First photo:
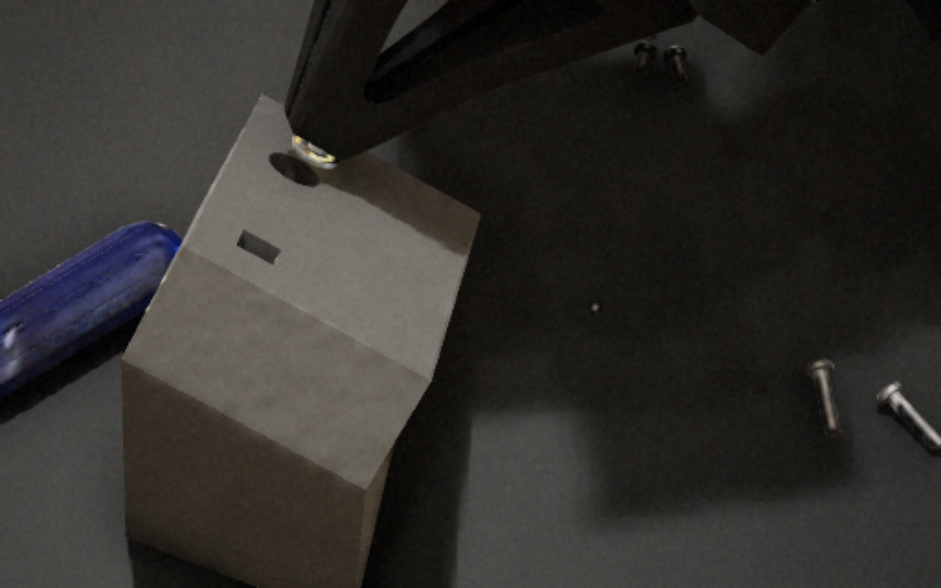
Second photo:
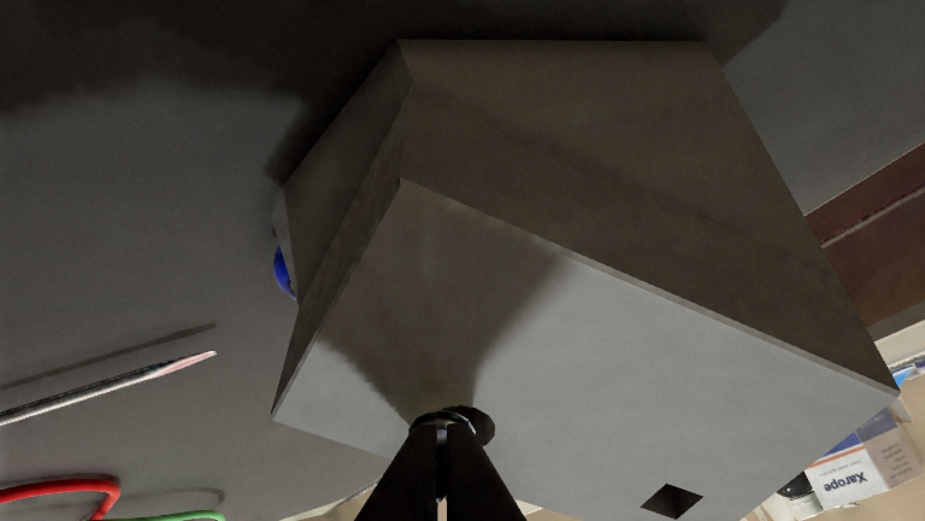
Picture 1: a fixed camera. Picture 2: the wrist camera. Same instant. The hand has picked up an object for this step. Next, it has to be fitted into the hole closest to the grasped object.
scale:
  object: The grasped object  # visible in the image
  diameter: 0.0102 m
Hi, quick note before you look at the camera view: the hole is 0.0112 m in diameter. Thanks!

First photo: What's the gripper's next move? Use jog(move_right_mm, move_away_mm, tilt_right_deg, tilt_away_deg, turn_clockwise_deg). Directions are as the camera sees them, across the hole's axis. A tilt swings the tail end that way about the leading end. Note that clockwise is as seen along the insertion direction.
jog(-1.7, -3.9, 0, 0, 0)
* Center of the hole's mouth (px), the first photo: (294, 169)
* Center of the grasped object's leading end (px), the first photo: (311, 157)
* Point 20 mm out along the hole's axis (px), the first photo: (342, 84)
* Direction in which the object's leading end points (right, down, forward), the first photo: [-0.47, 0.79, 0.39]
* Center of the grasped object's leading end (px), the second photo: (442, 427)
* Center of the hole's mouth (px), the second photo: (460, 429)
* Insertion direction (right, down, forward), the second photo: [0.02, -0.63, 0.78]
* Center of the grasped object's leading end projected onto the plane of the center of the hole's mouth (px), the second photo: (442, 414)
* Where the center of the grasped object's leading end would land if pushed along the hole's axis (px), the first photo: (306, 167)
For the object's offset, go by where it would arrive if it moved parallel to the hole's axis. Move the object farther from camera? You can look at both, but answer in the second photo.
Yes
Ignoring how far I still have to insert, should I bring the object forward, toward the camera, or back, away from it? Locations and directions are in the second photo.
I should bring it back.
